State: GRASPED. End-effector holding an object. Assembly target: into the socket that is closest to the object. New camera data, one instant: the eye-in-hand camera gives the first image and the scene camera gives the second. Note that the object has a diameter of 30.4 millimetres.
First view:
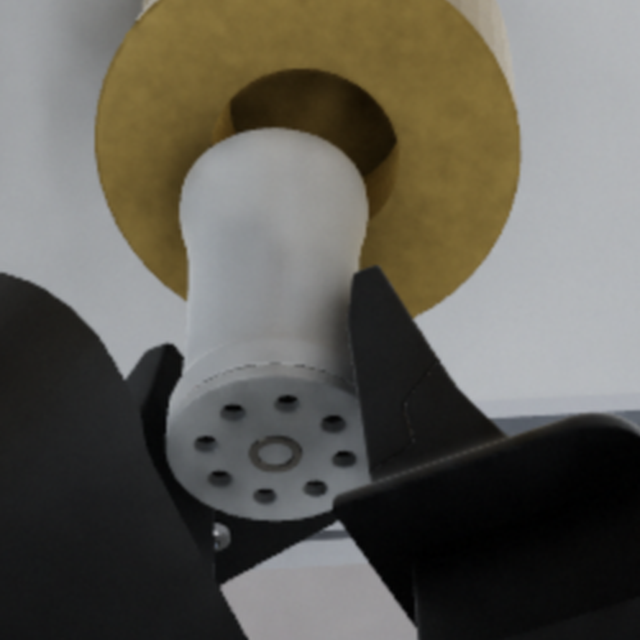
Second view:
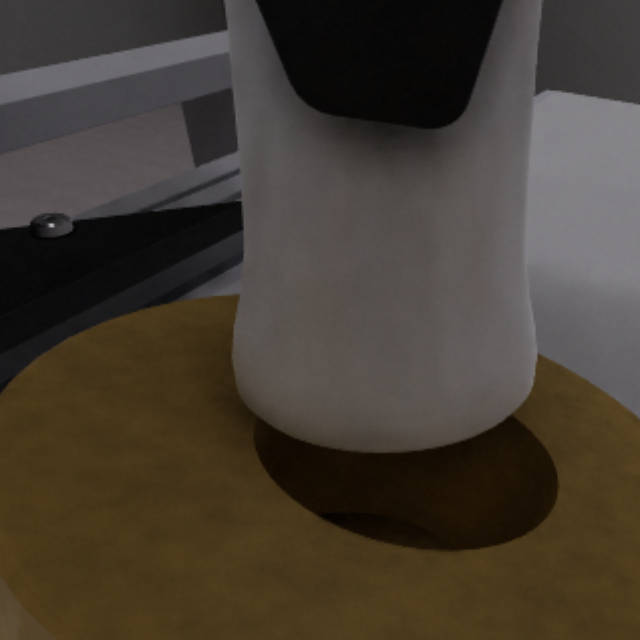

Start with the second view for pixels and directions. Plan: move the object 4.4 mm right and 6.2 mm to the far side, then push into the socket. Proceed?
No. That move goes the wrong way. Swing the object's back end 14° right and 3° to the far side, pivoting on its leading end. Move the object 4.4 mm right and 6.2 mm to the near side. Then slide it straight in.
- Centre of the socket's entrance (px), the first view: (304, 157)
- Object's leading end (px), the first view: (273, 199)
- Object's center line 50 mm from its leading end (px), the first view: (275, 424)
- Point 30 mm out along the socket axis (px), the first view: (284, 240)
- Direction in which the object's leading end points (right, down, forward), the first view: [-0.10, -0.66, 0.74]
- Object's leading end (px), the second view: (393, 378)
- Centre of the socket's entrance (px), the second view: (417, 447)
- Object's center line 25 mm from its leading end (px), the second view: (391, 144)
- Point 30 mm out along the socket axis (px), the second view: (503, 172)
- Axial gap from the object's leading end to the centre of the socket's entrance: 3.7 mm
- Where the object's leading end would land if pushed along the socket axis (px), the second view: (384, 407)
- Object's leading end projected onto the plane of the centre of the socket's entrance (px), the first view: (276, 189)
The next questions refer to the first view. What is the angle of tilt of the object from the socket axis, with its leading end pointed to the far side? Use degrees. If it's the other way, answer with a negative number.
-11
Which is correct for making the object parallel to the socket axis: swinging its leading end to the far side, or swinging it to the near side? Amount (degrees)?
Far side, 11°
